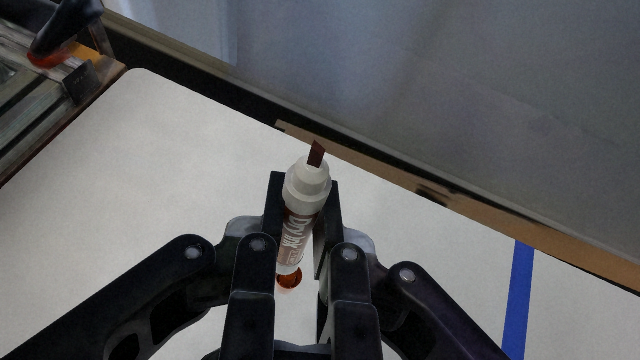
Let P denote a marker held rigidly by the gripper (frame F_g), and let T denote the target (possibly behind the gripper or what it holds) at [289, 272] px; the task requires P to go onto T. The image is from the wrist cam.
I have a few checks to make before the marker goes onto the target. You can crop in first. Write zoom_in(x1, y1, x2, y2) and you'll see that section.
zoom_in(230, 220, 330, 320)
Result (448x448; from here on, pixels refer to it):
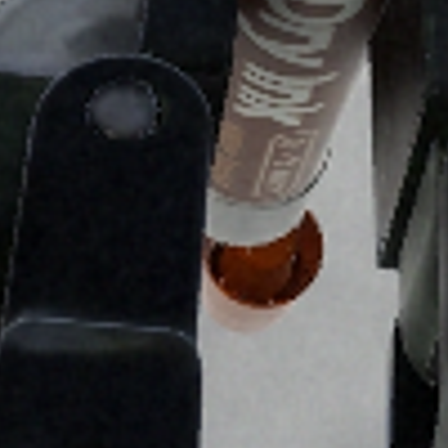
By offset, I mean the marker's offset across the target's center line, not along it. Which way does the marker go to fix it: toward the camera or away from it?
Away from the camera, 4.1 mm.
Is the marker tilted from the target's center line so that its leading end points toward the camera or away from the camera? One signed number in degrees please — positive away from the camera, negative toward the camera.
1
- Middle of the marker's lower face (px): (243, 176)
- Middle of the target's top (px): (267, 235)
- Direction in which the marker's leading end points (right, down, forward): [-0.18, 0.49, 0.86]
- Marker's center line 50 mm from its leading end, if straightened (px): (293, 20)
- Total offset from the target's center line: 7.0 mm
